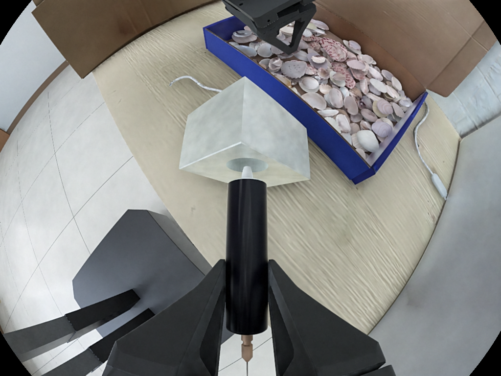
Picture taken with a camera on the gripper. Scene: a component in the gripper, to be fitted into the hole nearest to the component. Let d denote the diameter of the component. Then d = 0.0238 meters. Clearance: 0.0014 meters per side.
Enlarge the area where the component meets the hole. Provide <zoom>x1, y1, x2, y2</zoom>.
<zoom>160, 120, 380, 340</zoom>
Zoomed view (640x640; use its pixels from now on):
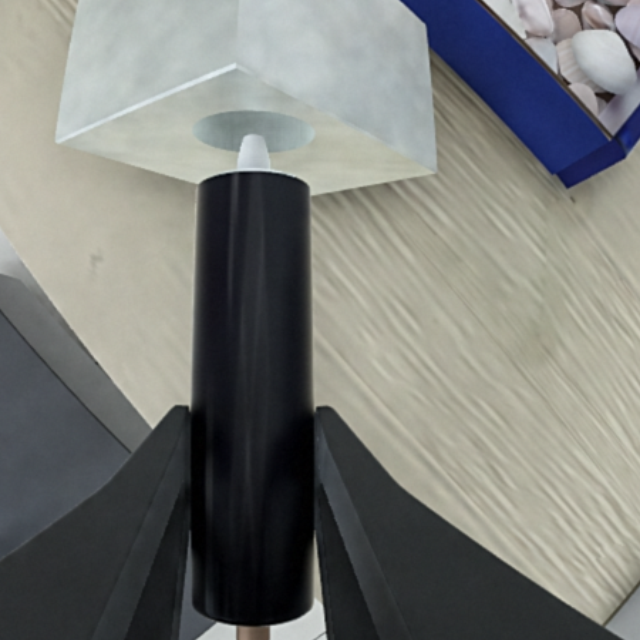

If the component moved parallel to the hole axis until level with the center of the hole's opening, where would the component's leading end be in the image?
(253, 133)

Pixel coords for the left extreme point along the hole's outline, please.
(192, 132)

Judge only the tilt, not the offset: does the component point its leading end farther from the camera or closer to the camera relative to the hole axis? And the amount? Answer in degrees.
4.8 degrees farther

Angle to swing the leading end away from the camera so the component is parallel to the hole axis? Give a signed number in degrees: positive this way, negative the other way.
-4.8

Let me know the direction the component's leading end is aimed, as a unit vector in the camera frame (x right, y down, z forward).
[0.00, -0.95, 0.32]

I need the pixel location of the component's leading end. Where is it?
(253, 138)

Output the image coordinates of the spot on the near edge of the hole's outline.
(254, 110)

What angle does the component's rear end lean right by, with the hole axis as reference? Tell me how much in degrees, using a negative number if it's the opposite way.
1.5

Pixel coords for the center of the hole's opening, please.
(253, 134)

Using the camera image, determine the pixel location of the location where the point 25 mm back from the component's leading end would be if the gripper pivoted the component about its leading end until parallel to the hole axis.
(249, 254)
